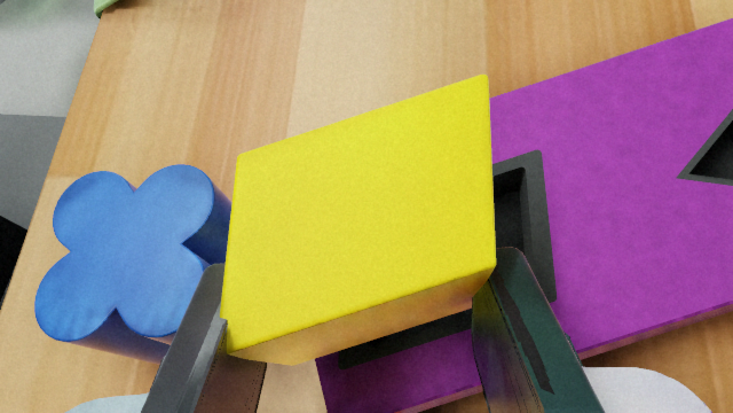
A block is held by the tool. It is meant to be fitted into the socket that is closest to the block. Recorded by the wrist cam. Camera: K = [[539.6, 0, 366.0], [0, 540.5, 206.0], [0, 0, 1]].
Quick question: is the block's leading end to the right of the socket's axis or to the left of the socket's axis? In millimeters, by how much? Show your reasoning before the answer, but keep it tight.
Bottom at [382, 266], socket at [445, 253]
Gap along the axis ≈ 8.4 mm
Pushed straight in, it lands at [387, 277]
Its miss has a component of 61.7 px to the left
Scale that way ≈ 4.46 px/mm
Offset = 61.7 / 4.46 = 13.8 mm
Answer: Left, 13.8 mm
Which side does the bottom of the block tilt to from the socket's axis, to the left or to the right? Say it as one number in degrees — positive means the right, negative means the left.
-1
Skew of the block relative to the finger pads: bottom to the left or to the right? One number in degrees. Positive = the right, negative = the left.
5
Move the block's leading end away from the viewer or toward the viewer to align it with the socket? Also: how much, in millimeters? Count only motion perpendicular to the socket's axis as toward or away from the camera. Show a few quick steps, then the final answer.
Bottom at [382, 266], socket at [445, 253]
Gap along the axis ≈ 8.4 mm
Pushed straight in, it lands at [387, 277]
Its miss has a component of 12.4 px toward the viewer
Scale that way ≈ 4.27 px/mm
Offset = 12.4 / 4.27 = 2.9 mm
Answer: Away, 2.9 mm
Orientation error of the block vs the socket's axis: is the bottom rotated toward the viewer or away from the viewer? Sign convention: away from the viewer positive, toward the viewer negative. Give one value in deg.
7
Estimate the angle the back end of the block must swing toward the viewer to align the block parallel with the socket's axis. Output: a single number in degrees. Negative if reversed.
-7
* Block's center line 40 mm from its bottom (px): [358, 209]
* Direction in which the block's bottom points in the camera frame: [0.12, 0.30, 0.95]
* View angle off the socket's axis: 19 deg
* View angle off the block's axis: 12 deg
